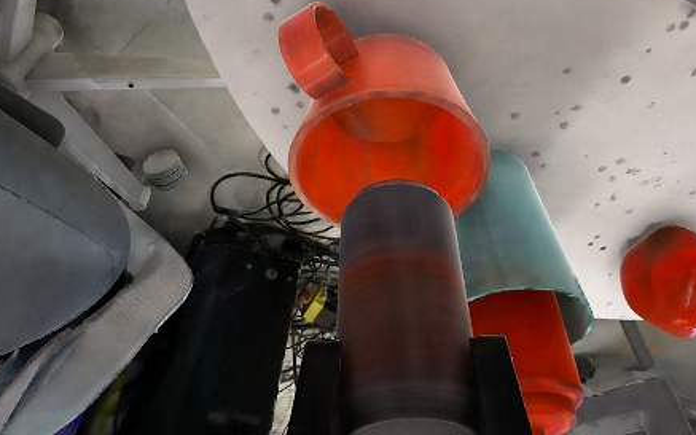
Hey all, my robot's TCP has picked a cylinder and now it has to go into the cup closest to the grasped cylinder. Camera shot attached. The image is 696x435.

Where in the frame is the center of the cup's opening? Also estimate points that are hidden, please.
[389, 174]

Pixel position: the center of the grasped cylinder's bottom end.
[396, 212]

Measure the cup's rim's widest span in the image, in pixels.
187 px

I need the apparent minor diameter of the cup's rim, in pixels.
133 px

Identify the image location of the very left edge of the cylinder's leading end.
[346, 215]

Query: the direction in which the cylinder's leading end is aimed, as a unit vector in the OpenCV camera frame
[-0.01, -0.71, 0.71]

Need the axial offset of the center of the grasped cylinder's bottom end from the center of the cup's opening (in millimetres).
22 mm

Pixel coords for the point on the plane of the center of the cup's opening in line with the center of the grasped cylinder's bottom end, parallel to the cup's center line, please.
[392, 153]

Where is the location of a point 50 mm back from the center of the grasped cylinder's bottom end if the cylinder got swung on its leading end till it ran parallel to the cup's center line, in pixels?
[408, 421]

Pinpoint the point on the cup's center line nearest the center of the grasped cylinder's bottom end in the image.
[391, 233]

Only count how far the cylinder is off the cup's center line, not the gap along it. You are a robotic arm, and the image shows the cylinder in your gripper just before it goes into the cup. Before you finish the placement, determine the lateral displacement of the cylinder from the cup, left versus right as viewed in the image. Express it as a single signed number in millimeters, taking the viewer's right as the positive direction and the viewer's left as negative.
+1 mm

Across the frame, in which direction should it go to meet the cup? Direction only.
left

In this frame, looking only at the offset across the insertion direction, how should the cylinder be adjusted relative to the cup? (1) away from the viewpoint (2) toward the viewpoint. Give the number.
1

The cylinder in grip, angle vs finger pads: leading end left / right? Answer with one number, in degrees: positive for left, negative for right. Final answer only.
2
